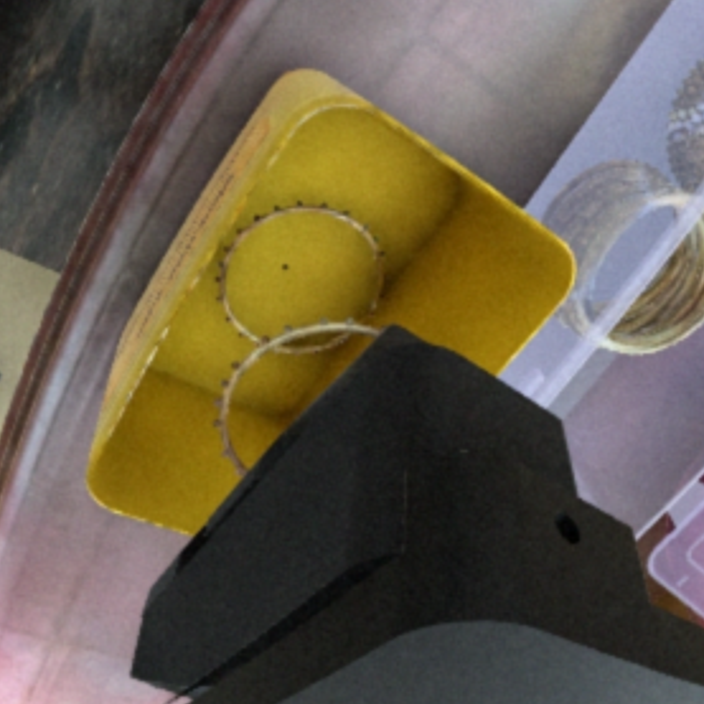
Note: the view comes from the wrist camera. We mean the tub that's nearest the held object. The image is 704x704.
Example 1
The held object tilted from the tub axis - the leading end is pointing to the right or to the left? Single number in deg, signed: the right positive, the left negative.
6

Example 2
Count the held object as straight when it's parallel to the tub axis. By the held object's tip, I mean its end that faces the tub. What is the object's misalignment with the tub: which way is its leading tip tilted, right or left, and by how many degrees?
Right, 6 degrees

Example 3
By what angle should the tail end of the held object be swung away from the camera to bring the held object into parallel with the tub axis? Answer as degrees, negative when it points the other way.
5

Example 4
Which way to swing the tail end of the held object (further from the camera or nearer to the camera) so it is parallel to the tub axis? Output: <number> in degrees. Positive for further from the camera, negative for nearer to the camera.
5

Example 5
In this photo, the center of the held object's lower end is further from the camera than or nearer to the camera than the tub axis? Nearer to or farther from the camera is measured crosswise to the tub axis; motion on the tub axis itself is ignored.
Further

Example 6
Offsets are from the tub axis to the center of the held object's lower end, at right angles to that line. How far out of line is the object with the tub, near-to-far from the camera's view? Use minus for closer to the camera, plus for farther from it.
+5.4 mm

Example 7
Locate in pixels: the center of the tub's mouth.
(318, 385)

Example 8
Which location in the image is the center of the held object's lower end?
(332, 421)

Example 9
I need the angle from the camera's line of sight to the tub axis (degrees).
38°

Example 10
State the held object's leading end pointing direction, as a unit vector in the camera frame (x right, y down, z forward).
[-0.14, -0.55, 0.82]

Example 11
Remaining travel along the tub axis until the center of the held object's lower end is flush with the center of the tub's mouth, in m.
0.0081 m

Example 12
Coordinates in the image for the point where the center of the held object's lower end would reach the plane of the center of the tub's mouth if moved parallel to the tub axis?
(326, 400)

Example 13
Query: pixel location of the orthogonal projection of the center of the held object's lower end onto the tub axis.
(324, 405)
